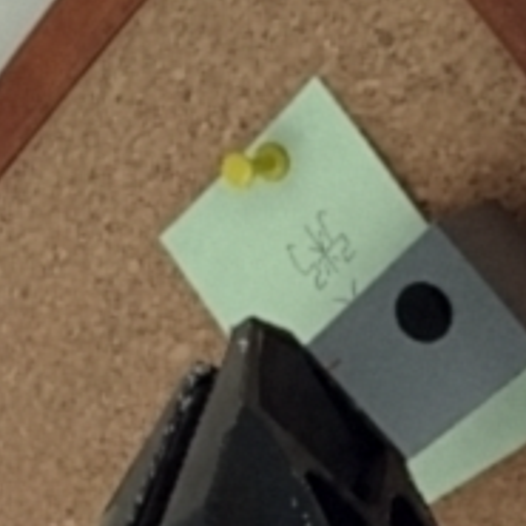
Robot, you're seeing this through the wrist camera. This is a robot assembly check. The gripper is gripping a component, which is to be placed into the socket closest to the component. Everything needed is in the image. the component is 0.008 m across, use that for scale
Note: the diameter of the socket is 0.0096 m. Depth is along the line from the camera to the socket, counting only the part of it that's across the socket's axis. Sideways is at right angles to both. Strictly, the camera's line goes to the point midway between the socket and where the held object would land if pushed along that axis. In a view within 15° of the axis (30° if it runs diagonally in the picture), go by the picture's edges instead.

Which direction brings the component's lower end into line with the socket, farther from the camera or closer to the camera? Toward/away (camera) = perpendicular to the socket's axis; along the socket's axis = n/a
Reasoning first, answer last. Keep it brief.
Leading end at (341, 359), socket at (423, 312)
Gap along the axis ≈ 28.6 mm
Pushed straight in, it lands at (435, 305)
Its miss has a component of 13.5 px closer to the camera
Scale that way ≈ 6.03 px/mm
Offset = 13.5 / 6.03 = 2.2 mm
Answer: Farther
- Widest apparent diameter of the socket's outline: 64 px
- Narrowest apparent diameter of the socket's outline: 57 px
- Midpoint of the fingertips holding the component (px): (233, 356)
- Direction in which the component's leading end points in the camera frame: [0.52, -0.12, 0.84]
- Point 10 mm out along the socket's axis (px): (394, 329)
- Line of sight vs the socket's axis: 28°
